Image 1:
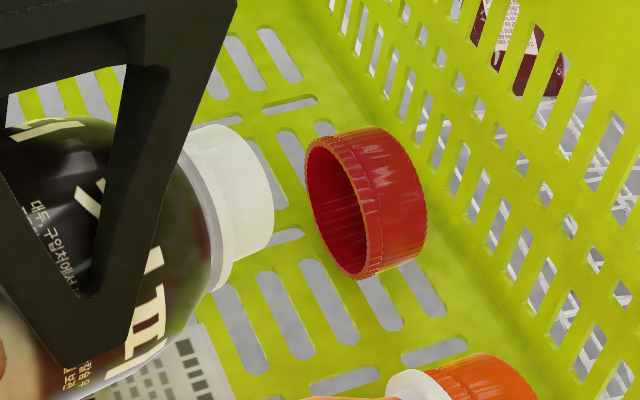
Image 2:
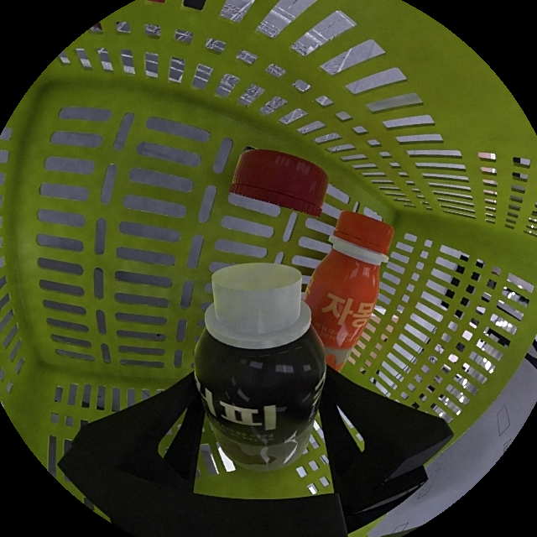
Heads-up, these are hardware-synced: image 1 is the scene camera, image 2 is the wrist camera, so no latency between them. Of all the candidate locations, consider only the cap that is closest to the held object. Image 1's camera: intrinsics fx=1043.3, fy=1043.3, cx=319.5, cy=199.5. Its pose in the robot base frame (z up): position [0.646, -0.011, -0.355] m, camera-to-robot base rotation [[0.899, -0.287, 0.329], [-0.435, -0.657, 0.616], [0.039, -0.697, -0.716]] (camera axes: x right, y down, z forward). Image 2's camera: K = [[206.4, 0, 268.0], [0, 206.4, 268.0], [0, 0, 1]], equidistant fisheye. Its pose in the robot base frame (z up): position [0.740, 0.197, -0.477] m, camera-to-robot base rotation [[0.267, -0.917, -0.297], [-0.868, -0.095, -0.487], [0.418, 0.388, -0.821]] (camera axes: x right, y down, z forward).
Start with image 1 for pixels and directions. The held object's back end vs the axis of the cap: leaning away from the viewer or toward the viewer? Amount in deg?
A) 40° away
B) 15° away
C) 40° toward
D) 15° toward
D
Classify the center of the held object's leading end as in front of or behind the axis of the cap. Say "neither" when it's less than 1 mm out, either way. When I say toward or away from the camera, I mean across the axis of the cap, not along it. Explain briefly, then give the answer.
Image 1: leading end at [232, 188], cap at [335, 210]
Image 2: leading end at [256, 273], cap at [274, 203]
Let g be the gap along the axis, d the offset away from image 1's camera, and s the offset downward in image 1
s ≈ -13.2 mm
In image 1 it looks 23.2 mm out along the axis: 0.94 g + 0.34 d + 0.01 s = 23.2
In image 2 it looks 0.5 mm across the axis (right is positive): -0.93 d + 0.36 s = 0.5
Solving: g = 26.9 mm, d = -5.6 mm
Final answer: In front
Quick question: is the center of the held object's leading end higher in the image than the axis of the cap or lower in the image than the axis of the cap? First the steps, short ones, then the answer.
Leading end at [232, 188], cap at [335, 210]
Gap along the axis ≈ 26.9 mm
Pushed straight in, it lands at [327, 160]
Its miss has a component of 50.2 px toward the top of the picture
Scale that way ≈ 3.79 px/mm
Offset = 50.2 / 3.79 = 13.2 mm
Final answer: Higher
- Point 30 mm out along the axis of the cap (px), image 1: [231, 243]
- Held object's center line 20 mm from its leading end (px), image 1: [165, 214]
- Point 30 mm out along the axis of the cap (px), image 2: [256, 269]
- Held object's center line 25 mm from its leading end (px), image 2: [258, 330]
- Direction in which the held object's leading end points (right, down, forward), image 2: [-0.01, -0.96, -0.27]
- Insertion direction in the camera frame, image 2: [0.26, -0.92, -0.29]
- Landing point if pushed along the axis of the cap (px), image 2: [276, 203]
